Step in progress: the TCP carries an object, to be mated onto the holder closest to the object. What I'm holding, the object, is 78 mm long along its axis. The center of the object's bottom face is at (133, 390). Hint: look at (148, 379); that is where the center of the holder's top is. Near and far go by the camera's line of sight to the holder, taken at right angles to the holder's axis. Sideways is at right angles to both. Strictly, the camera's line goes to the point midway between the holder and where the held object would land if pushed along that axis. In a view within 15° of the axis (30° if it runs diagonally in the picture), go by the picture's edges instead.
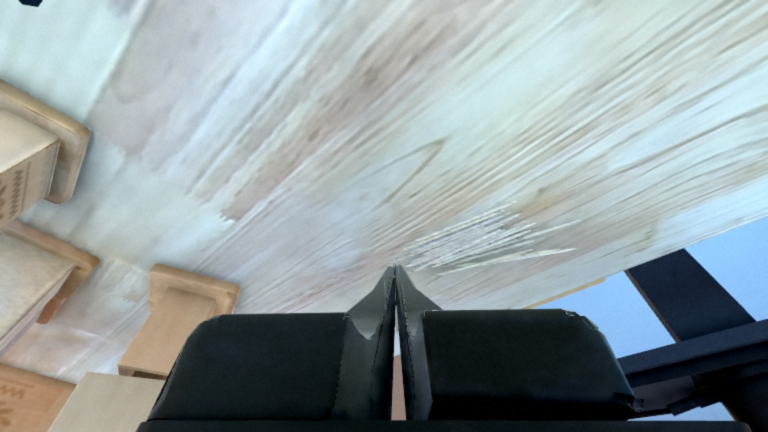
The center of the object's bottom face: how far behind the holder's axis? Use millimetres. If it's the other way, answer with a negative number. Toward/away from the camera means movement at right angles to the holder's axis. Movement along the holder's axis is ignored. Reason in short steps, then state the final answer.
Leading end at (133, 390), holder at (148, 379)
Gap along the axis ≈ 4.5 mm
Pushed straight on, it lands at (138, 382)
Its miss has a component of 4.8 px away from the viewer
Scale that way ≈ 0.63 px/mm
Offset = 4.8 / 0.63 = 7.6 mm
Final answer: 7.6
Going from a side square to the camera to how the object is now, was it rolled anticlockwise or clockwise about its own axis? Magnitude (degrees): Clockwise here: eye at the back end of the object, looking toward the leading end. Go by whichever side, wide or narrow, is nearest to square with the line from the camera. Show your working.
Across its leading end, its midline runs from (88, 386) to (174, 394)
Square to the camera, that would run from (88, 383) to (173, 396)
So it's rolled about 9° anticlockwise
Final answer: 9° anticlockwise
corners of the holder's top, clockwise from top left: (116, 363), (179, 375), (176, 393), (119, 384)
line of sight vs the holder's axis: 73°
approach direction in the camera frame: [0.01, -0.65, 0.76]
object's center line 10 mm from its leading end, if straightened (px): (122, 409)
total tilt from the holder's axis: 4°
